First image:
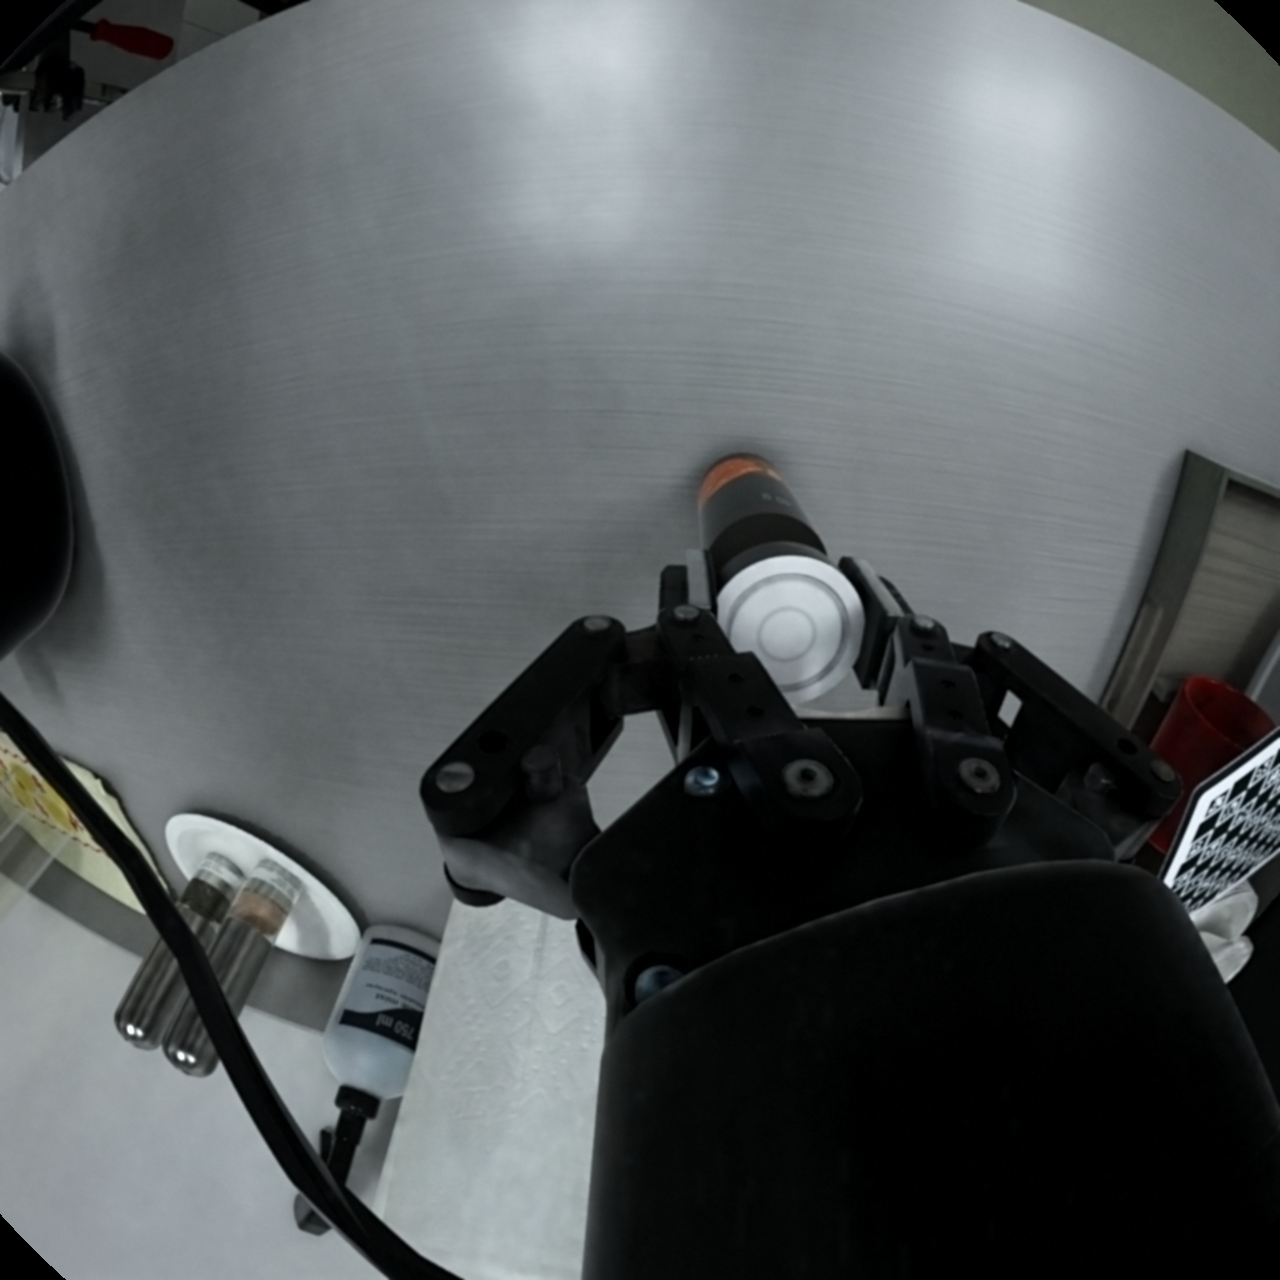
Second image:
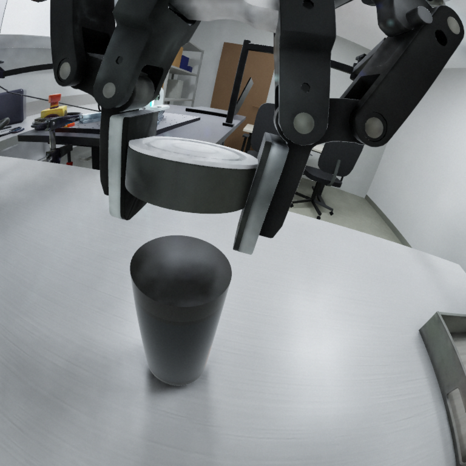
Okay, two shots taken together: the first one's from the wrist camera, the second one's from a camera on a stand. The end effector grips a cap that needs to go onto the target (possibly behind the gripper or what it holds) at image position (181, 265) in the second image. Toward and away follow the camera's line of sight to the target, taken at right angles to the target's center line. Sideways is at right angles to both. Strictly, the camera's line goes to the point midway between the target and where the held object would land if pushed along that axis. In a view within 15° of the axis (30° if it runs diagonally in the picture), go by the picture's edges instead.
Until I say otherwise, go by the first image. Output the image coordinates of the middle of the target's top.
[766, 573]
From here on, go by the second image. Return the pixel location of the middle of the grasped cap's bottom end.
[188, 186]
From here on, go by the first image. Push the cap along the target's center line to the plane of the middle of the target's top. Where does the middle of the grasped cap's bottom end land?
[764, 566]
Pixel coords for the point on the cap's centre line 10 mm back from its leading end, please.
[785, 630]
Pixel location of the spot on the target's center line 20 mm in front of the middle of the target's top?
[775, 602]
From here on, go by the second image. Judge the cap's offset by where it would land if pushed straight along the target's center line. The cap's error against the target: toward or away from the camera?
Away
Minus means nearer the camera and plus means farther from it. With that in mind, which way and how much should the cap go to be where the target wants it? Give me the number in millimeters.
-2.6 mm
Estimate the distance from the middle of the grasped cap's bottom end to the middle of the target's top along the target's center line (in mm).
32.1 mm
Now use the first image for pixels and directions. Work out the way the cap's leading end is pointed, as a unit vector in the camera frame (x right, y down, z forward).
[0.05, -0.42, 0.90]
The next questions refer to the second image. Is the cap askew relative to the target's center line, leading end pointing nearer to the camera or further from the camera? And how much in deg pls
Nearer, 5°
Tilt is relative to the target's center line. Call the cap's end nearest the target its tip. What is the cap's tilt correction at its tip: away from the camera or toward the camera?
The tip needs 5° away from the camera.
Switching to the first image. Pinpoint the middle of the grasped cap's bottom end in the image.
[778, 615]
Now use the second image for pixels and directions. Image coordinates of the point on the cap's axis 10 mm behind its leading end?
[193, 156]
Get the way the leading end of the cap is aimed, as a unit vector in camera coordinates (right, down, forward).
[-0.22, 0.86, 0.46]
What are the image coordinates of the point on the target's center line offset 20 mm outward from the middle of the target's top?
[185, 222]
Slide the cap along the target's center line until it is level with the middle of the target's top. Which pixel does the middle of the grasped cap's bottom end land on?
[180, 260]
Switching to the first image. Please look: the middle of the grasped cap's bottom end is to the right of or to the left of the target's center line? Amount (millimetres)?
0.0 mm
